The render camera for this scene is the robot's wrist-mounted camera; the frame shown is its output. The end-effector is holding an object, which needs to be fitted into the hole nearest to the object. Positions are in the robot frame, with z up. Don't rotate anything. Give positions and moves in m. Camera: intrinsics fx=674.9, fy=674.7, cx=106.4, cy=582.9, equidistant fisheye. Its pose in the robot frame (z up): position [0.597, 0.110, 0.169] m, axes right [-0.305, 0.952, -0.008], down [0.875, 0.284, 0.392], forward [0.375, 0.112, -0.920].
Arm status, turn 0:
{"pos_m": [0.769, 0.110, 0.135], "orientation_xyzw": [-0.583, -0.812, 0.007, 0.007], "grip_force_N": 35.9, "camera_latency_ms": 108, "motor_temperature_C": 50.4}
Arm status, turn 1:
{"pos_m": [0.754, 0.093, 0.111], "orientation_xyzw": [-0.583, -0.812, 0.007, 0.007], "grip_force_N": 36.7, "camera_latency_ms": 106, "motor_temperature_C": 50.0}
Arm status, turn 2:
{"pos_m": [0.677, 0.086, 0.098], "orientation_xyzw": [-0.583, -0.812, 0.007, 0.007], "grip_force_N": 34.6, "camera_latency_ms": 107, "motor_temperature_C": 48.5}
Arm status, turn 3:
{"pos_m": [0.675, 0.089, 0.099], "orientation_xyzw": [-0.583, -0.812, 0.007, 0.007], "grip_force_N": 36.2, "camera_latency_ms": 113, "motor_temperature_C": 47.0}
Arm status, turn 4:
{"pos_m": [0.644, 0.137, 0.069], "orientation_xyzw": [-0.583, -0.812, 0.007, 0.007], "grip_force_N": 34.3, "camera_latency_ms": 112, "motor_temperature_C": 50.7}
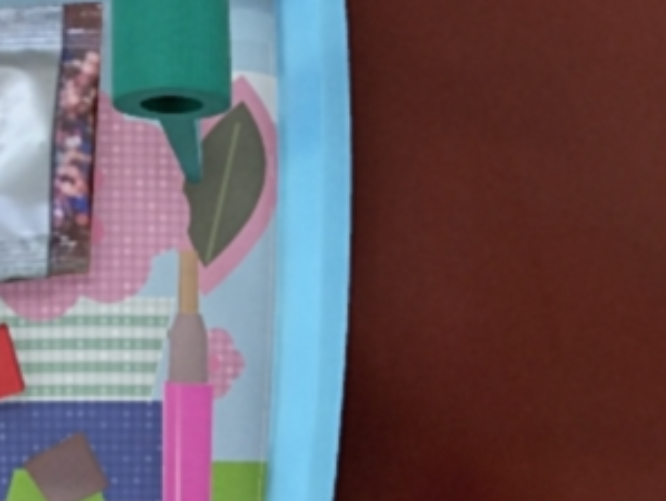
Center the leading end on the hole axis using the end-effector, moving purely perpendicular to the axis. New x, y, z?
[0.645, 0.135, 0.066]
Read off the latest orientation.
[-0.583, -0.812, 0.007, 0.007]
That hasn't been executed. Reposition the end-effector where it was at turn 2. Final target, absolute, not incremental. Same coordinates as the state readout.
[0.677, 0.086, 0.098]
